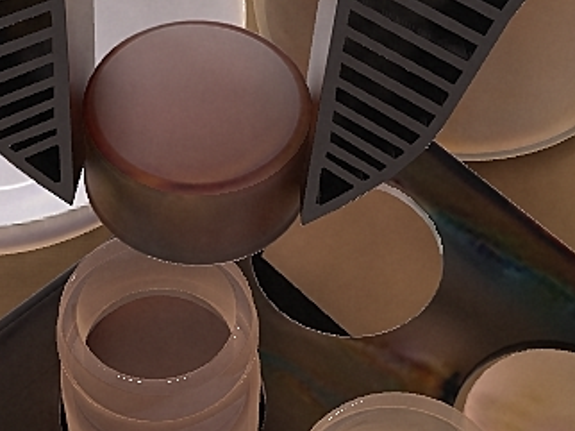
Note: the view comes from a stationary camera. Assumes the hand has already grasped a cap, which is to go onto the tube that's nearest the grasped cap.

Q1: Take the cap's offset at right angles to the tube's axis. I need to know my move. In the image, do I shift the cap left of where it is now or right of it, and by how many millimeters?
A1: Left of it, 6 mm
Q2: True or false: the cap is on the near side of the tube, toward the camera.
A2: False
